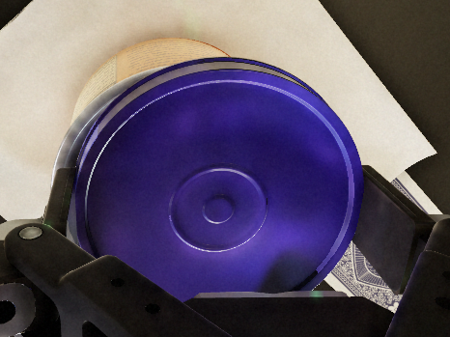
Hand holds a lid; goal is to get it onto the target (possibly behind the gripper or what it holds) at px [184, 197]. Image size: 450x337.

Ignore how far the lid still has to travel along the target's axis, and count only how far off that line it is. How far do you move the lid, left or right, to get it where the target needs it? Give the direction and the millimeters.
8.8 mm left

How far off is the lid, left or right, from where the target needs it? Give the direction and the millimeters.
8.8 mm right

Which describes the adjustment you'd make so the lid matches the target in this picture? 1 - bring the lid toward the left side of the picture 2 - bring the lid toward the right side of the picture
1
